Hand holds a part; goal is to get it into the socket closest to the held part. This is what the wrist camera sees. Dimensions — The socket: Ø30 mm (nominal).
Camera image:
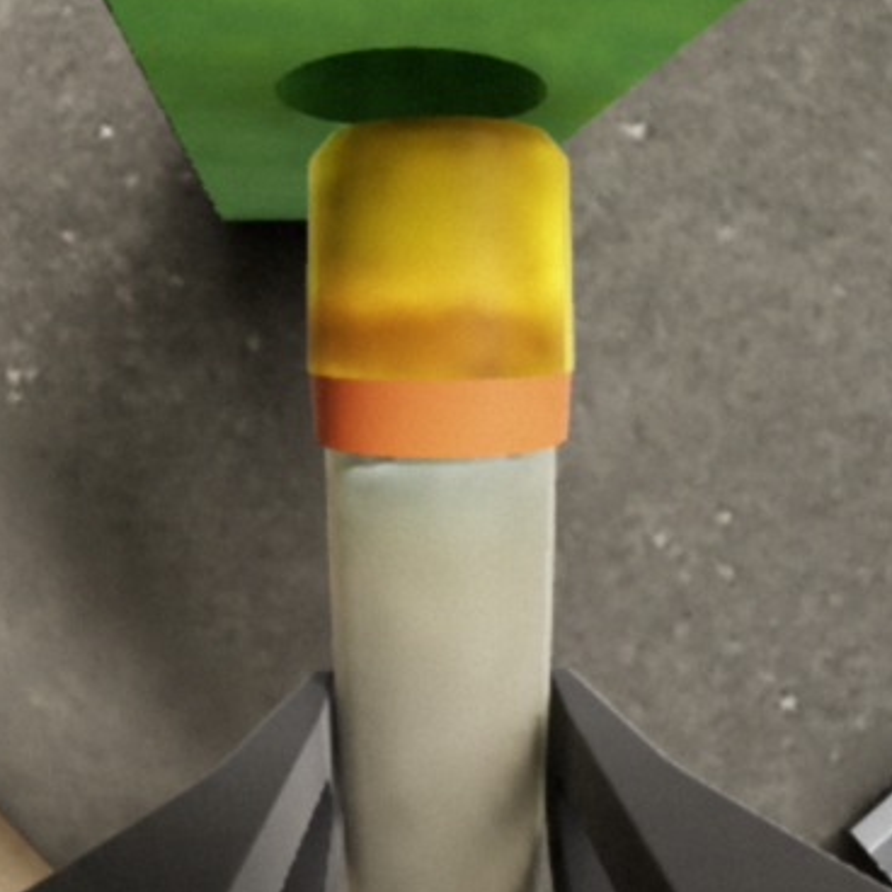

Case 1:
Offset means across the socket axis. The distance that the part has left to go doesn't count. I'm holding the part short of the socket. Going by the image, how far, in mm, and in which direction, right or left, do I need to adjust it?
3.0 mm, left
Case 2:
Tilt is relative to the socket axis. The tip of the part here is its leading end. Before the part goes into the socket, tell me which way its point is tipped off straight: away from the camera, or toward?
Toward
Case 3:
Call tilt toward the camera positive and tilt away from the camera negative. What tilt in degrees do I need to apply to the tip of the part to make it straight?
-5°
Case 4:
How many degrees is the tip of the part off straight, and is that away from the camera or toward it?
5°, toward the camera
